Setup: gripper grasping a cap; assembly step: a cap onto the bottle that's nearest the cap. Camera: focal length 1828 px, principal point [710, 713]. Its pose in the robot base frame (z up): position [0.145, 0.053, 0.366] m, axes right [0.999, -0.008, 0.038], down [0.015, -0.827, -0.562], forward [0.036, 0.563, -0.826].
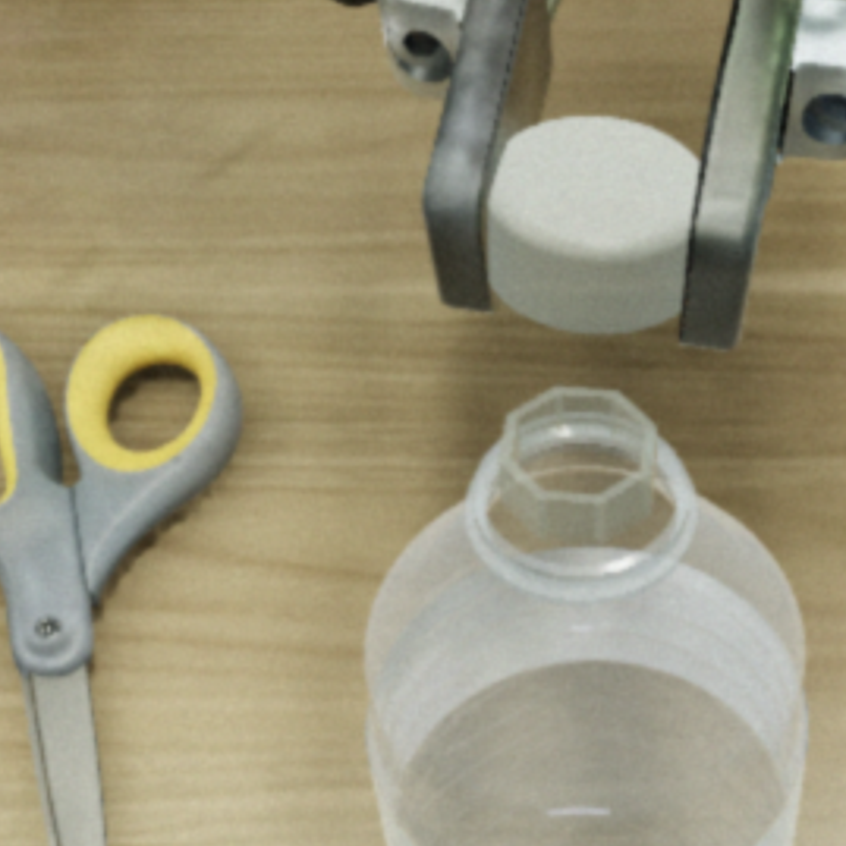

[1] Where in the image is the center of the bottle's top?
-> [578, 443]
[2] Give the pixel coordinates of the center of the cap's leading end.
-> [594, 261]
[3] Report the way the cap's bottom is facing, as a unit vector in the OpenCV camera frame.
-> [-0.09, 0.62, 0.78]
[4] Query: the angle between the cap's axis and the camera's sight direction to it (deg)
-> 52.3°
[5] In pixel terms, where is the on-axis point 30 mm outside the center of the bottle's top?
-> [572, 256]
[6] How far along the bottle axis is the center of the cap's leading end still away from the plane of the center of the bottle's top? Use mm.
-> 24 mm
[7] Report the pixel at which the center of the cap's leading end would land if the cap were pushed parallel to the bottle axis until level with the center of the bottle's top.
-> [597, 407]
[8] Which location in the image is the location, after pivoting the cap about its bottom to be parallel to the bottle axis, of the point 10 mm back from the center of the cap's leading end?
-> [593, 192]
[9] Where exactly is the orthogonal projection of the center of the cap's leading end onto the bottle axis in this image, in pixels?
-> [573, 298]
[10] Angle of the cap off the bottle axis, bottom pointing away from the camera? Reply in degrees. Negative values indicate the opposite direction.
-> -4.1
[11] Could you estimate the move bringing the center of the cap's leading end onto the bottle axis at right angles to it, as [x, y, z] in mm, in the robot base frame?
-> [-2.2, -6.0, 0.0]
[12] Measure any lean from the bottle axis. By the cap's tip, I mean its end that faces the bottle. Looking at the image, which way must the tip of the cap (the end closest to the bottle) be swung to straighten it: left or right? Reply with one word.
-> right
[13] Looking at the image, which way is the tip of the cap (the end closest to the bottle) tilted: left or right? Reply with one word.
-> left
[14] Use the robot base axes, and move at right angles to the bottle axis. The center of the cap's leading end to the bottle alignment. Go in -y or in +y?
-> -y
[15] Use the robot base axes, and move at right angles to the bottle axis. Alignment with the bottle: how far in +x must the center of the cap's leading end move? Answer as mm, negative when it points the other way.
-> -2
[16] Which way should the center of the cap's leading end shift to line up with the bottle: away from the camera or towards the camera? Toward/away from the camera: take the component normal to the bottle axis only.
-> Towards
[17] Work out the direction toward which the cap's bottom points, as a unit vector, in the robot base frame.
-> [-0.05, -0.07, -1.00]
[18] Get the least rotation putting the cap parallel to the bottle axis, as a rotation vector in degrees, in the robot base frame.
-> [4, -3, 0]
